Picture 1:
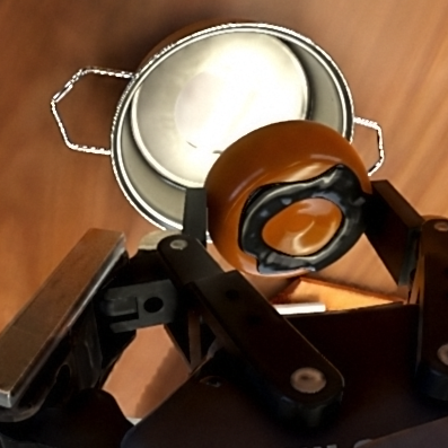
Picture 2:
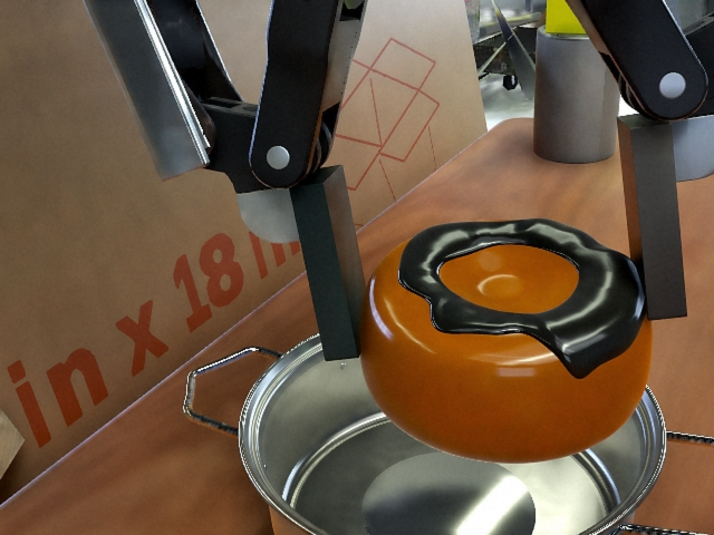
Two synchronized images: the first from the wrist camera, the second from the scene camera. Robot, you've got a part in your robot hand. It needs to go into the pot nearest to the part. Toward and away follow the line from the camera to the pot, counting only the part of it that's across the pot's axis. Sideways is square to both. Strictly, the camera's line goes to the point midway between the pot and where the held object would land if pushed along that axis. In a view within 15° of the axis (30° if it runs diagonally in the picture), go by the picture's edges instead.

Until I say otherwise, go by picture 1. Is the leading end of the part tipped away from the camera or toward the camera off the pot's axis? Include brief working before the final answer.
If it were straight, the part would be seen about 39° from end-on
It's seen about 43° from end-on
Its back end leans 43 - 39 = 4° away from the camera, so its leading end points toward the camera
So: Toward

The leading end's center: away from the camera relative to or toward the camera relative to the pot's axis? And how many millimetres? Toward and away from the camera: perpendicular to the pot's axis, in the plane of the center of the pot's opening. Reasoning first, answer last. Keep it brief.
Picture 1: leading end at (278, 183), pot at (238, 146)
Picture 2: leading end at (500, 374), pot at (446, 407)
Let g be the gap along the axis, d the offset away from picture 1's camera, and s the offset to the right in picture 1
s ≈ 7.7 mm
In picture 1 it looks 18.9 mm out along the axis: 0.54 g + 0.84 d - 0.03 s = 18.9
In picture 2 it looks 7.2 mm out along the axis: 0.8 g - 0.56 d + 0.22 s = 7.2
Solving: g = 15.7 mm, d = 12.7 mm
So: Away, 12.7 mm

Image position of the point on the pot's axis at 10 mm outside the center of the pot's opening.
(243, 159)

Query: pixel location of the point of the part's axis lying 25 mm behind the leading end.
(299, 227)

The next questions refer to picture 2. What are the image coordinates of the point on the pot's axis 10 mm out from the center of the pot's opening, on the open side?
(445, 372)

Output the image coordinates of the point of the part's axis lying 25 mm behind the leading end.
(503, 278)

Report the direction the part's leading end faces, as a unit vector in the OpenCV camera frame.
[0.06, 0.85, 0.52]

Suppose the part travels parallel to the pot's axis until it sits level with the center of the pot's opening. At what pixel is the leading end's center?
(498, 432)

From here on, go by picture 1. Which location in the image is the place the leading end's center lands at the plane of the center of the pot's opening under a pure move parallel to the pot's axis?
(267, 161)
